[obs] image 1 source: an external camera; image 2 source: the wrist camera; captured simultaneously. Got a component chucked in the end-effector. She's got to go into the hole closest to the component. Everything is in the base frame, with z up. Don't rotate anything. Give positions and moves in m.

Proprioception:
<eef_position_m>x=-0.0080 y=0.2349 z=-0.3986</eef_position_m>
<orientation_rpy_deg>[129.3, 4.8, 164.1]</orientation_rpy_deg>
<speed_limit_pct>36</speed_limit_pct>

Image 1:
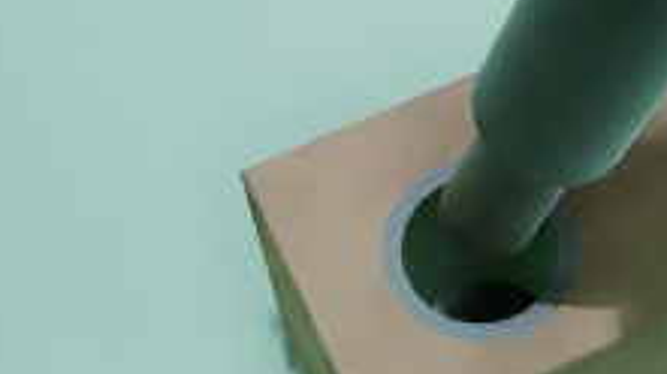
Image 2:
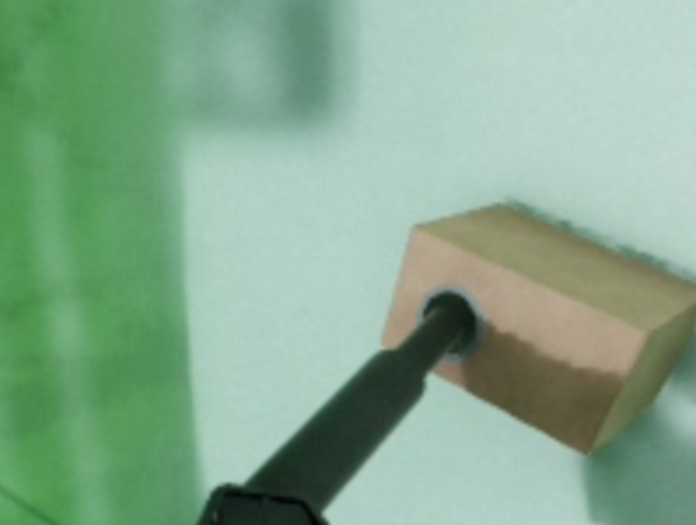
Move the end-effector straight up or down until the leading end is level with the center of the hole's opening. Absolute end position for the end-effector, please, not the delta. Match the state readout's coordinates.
x=-0.0080 y=0.2349 z=-0.4019
